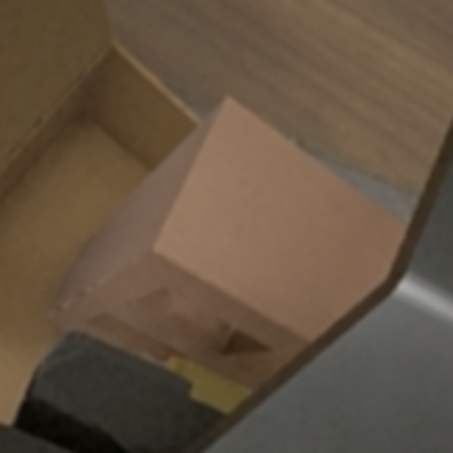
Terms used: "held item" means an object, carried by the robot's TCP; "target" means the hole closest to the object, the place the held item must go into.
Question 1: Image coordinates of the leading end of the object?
(226, 380)

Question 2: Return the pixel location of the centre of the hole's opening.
(196, 325)

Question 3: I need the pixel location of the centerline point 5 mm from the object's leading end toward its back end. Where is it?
(218, 397)

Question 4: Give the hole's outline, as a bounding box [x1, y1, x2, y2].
[126, 287, 274, 355]

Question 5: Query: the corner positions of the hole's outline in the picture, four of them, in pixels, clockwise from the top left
(126, 303), (163, 287), (274, 350), (221, 355)

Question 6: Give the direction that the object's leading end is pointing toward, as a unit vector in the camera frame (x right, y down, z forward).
[0.42, -0.91, 0.03]

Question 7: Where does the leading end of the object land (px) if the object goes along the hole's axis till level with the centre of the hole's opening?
(242, 342)

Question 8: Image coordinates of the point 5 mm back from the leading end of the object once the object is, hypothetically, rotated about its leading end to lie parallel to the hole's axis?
(218, 397)

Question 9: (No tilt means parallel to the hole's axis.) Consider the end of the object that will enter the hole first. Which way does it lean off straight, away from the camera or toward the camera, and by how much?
Toward the camera, 11°

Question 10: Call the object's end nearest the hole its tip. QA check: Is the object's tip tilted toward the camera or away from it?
The tip is tilted 11° toward the camera.

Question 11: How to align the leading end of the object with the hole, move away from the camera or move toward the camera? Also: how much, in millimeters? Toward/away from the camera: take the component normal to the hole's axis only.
Can't tell exactly from this view: somewhere between 1.0 mm away and 14.0 mm away. I'd look again from closer, or from another side.

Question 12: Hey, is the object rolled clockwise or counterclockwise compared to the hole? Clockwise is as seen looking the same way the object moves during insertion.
Counterclockwise
